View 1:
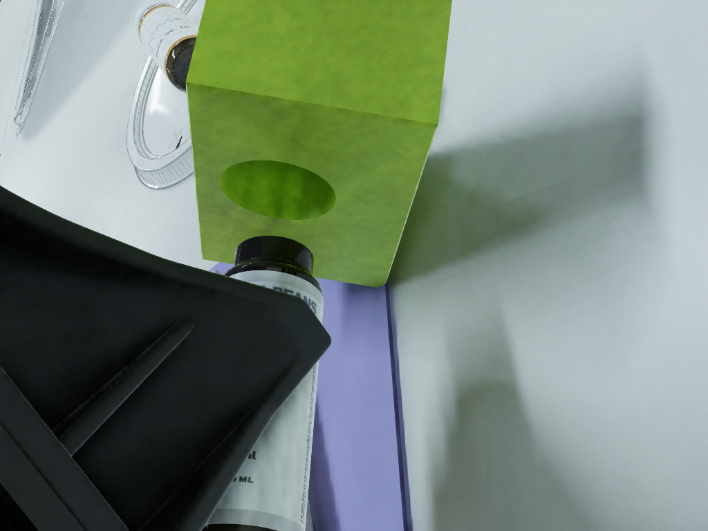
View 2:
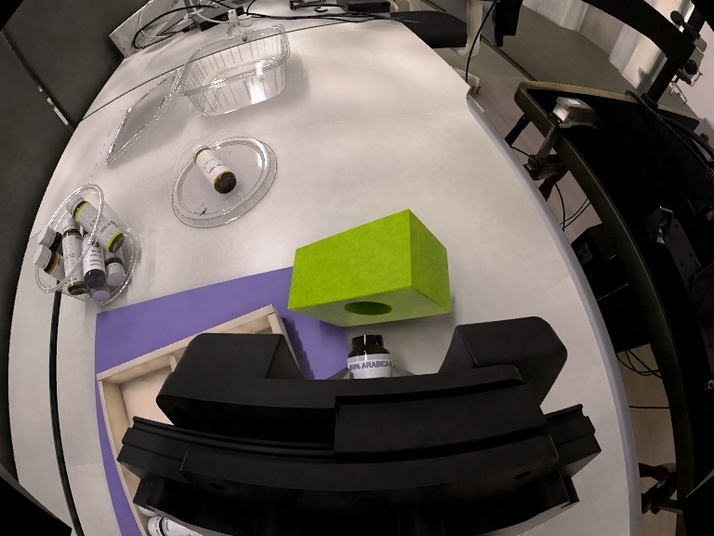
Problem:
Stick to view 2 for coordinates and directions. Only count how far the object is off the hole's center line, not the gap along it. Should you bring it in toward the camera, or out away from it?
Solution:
In toward the camera
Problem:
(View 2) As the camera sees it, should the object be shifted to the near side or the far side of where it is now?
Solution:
the near side
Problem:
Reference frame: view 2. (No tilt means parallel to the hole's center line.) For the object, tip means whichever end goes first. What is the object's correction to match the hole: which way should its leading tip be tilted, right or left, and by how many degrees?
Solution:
Right, 8 degrees
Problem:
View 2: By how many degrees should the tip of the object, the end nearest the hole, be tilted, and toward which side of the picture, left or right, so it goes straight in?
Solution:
8° to the right
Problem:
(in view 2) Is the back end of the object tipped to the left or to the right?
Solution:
right
